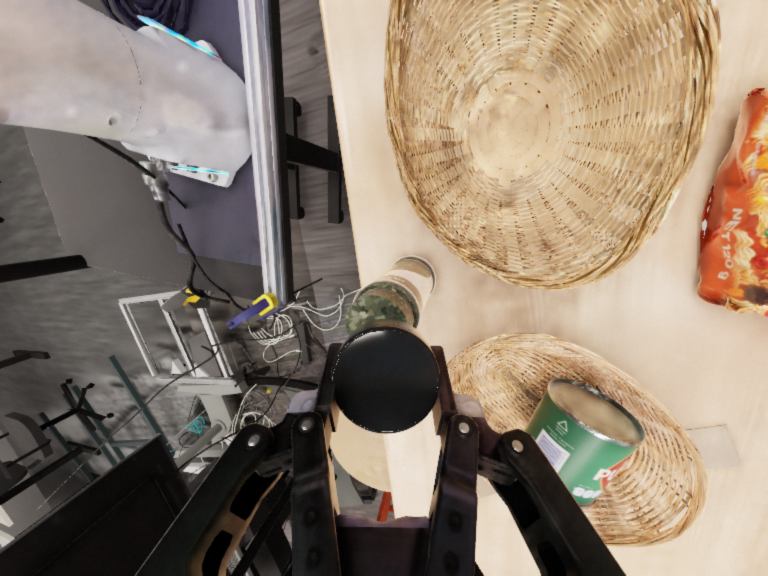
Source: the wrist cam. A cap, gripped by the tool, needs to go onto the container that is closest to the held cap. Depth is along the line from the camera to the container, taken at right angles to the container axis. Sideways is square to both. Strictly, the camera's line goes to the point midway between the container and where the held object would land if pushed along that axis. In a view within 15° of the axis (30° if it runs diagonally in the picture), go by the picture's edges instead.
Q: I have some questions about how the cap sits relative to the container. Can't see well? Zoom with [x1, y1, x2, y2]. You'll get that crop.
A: [310, 290, 490, 470]
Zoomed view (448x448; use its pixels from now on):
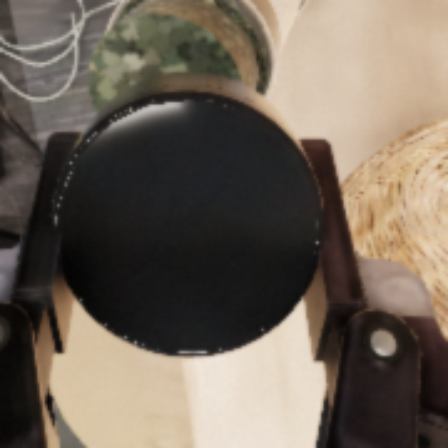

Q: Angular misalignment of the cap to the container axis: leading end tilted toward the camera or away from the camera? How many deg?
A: away, 19°

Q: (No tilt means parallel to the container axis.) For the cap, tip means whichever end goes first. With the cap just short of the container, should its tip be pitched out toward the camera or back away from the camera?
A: Out toward the camera

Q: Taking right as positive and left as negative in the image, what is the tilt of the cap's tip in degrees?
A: -7°

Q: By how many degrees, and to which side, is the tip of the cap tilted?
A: 7° to the left

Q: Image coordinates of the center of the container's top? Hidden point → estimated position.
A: [163, 92]

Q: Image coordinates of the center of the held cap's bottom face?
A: [189, 188]

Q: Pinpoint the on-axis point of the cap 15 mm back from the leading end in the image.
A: [187, 217]

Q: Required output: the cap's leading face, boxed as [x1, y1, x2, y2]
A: [71, 71, 308, 302]

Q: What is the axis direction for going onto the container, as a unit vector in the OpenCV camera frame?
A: [0.29, -0.28, 0.91]

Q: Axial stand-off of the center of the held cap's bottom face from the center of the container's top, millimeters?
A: 26.7 mm

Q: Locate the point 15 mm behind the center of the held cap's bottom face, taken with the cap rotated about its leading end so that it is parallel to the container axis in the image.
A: [166, 232]

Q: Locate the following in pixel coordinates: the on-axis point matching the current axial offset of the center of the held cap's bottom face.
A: [123, 145]

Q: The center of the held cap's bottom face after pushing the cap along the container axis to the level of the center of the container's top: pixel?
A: [219, 128]
